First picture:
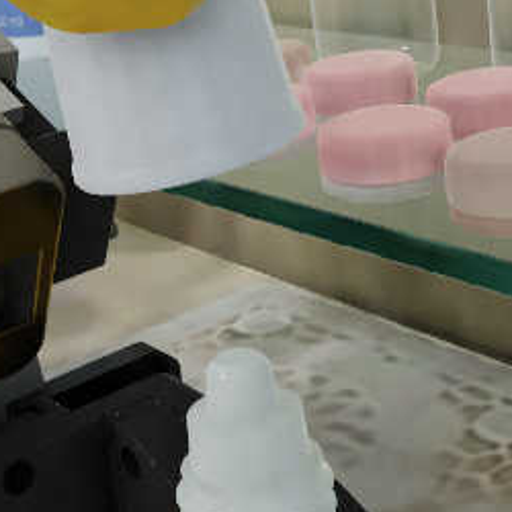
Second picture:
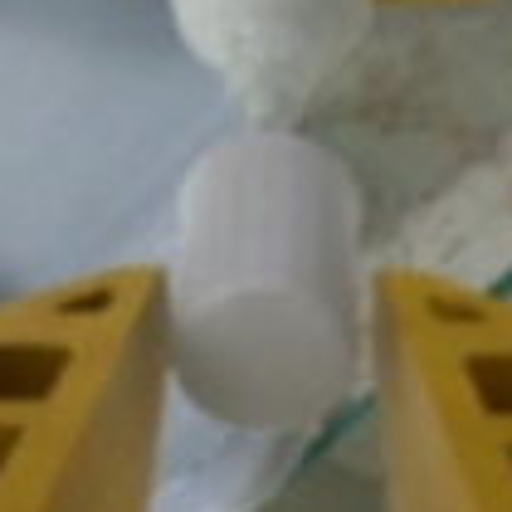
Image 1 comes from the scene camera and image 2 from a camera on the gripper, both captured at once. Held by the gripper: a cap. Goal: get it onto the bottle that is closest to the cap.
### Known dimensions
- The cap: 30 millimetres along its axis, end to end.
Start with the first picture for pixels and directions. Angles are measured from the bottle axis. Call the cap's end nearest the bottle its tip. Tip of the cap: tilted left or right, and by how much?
Right by 6.3°

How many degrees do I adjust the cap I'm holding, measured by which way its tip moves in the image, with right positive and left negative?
-6.3°

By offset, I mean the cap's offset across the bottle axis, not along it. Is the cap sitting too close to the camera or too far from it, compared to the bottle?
Too far

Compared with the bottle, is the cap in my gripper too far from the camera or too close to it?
It's too far from the camera.

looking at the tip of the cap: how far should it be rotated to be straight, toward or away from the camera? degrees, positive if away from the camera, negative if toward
+2.7°

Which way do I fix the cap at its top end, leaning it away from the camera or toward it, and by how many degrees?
Toward the camera, 2.7°

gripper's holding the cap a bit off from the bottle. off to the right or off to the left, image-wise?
to the left
